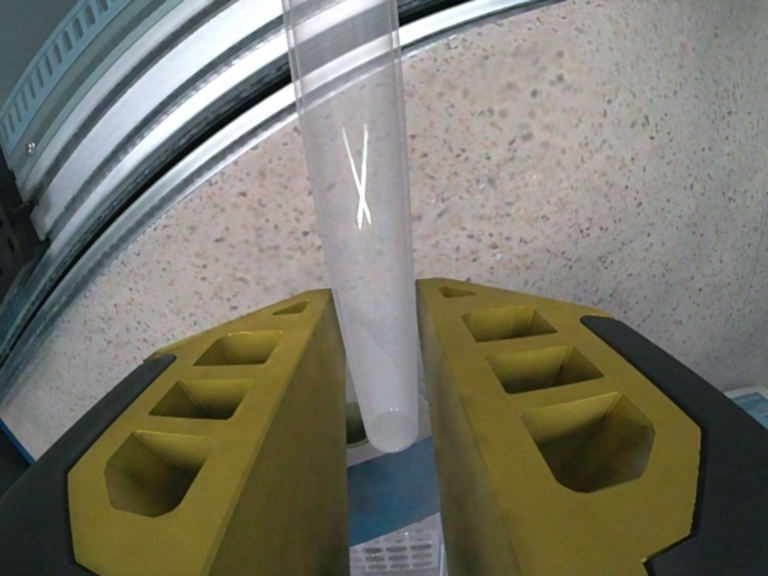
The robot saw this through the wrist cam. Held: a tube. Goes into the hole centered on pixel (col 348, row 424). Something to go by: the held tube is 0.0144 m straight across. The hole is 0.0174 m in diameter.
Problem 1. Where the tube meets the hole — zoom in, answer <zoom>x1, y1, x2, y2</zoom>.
<zoom>270, 260, 540, 530</zoom>
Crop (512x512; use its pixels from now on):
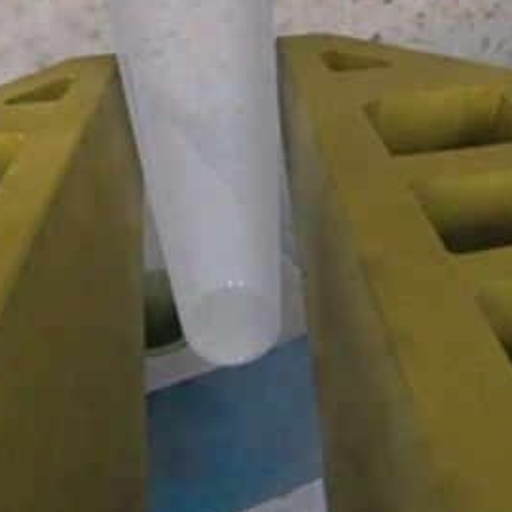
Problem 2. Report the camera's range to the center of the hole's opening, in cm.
11.2 cm
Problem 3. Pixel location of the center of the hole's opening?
[148, 311]
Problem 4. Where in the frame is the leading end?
[232, 323]
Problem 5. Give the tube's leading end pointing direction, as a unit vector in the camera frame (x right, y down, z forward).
[0.08, 0.79, 0.61]
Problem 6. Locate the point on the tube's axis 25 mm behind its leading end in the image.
[218, 221]
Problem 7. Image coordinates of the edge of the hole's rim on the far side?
[145, 277]
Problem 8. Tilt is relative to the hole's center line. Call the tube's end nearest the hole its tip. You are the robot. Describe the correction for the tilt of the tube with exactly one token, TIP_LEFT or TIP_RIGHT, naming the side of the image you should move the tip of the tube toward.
TIP_LEFT
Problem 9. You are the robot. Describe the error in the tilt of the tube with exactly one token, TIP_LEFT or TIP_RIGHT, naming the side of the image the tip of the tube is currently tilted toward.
TIP_RIGHT
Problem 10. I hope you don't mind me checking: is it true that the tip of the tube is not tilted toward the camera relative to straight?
Yes
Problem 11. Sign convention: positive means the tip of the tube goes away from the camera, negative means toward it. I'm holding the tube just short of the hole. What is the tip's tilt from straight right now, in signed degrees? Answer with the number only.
15
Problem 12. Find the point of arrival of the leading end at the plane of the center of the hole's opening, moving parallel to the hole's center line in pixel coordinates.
[234, 345]
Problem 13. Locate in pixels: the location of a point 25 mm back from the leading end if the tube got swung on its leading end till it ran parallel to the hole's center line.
[216, 184]
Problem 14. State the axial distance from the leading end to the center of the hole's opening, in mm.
5.0
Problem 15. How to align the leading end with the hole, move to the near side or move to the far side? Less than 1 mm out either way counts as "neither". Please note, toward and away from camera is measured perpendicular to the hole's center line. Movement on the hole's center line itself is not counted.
far side
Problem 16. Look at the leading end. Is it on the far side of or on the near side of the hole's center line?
near side
